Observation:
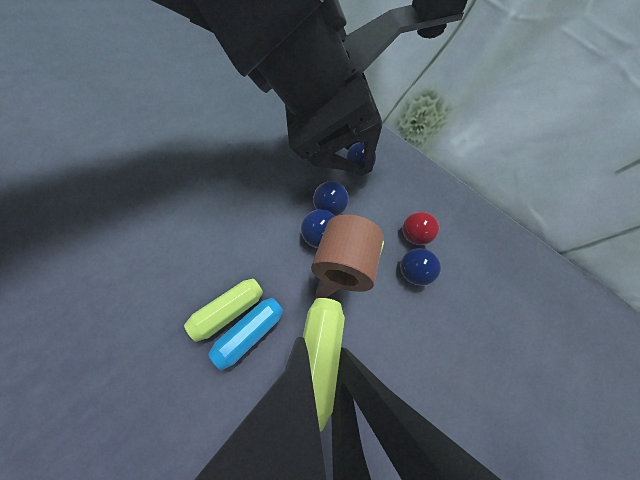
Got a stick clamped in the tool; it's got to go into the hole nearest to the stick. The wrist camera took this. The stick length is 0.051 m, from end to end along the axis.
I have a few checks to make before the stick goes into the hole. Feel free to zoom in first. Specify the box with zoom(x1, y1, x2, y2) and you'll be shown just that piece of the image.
zoom(270, 240, 440, 410)
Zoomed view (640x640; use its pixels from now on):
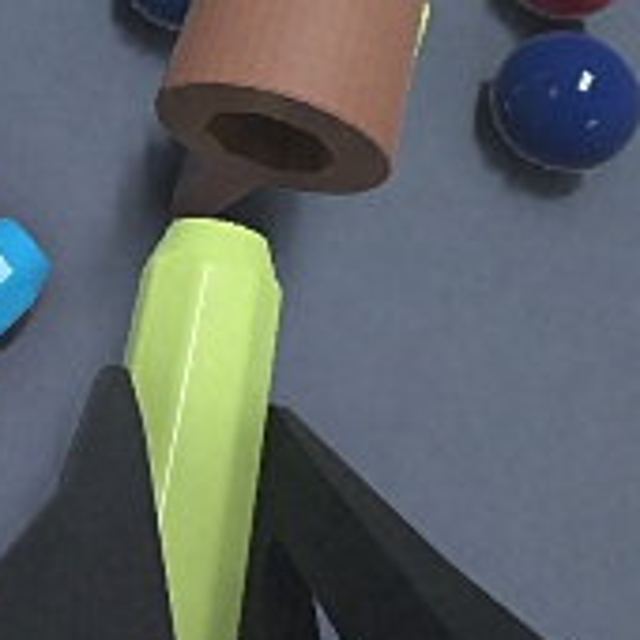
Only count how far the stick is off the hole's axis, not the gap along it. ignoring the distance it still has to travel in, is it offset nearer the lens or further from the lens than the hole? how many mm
nearer the lens, 2.6 mm
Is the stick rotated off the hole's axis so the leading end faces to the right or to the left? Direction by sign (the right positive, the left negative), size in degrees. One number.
-7
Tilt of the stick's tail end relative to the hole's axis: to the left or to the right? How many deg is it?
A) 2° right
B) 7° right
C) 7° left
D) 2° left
B
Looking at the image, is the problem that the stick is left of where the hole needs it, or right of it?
It's left of it.
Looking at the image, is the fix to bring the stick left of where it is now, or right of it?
The fix is to bring it right.
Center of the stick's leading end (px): (219, 232)
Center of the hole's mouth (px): (268, 143)
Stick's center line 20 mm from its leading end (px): (192, 386)
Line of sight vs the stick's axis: 76°
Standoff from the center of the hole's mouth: 16.0 mm
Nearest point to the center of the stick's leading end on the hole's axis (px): (240, 244)
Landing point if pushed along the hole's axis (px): (249, 131)
